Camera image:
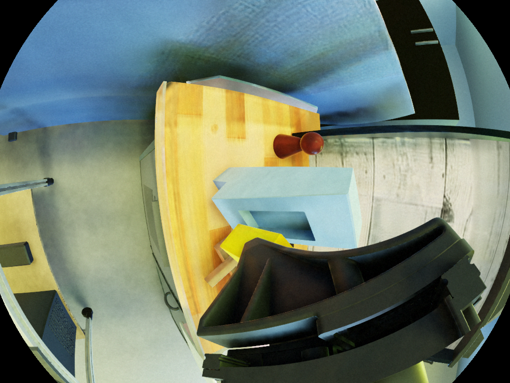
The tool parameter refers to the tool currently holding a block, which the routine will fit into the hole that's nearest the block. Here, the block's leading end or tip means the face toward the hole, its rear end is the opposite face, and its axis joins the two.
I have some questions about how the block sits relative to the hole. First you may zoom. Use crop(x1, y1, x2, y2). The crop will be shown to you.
crop(210, 170, 350, 310)
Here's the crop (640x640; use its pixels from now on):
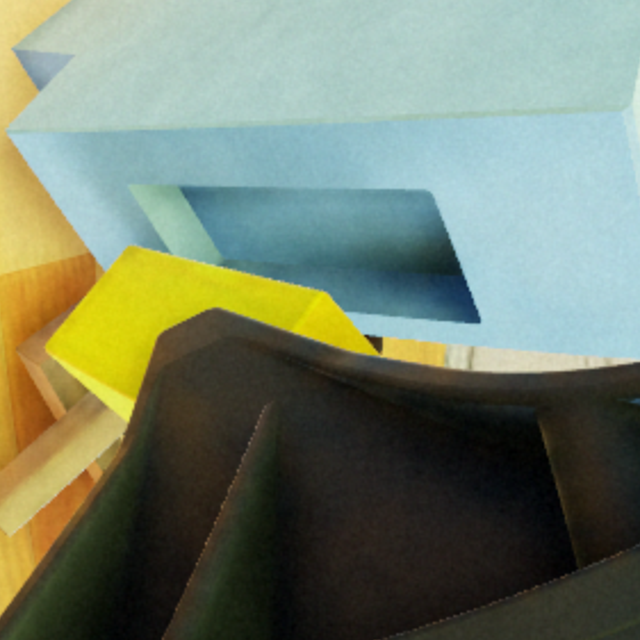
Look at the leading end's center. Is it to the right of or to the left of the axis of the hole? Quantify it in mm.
Left, 0.2 mm
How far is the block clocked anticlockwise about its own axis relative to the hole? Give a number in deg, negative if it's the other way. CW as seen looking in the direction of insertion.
9
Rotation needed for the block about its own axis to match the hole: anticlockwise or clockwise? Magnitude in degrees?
Clockwise, 9°
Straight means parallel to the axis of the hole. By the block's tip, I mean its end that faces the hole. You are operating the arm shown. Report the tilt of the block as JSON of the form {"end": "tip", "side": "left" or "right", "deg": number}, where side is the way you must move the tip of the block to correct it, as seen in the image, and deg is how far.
{"end": "tip", "side": "left", "deg": 5}
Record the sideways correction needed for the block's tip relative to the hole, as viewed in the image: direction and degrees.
Left, 5°
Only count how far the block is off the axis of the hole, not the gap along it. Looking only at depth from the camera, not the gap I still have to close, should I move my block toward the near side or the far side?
Toward the near side.
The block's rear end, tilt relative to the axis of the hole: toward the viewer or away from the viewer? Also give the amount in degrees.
Away, 13°
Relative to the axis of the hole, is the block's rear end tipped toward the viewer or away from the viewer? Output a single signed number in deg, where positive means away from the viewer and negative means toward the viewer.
13
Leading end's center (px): (258, 312)
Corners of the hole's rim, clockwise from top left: (125, 183), (430, 189), (483, 324), (199, 294)
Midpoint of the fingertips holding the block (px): (244, 373)
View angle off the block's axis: 75°
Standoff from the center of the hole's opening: 7.4 mm
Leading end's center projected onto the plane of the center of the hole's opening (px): (276, 281)
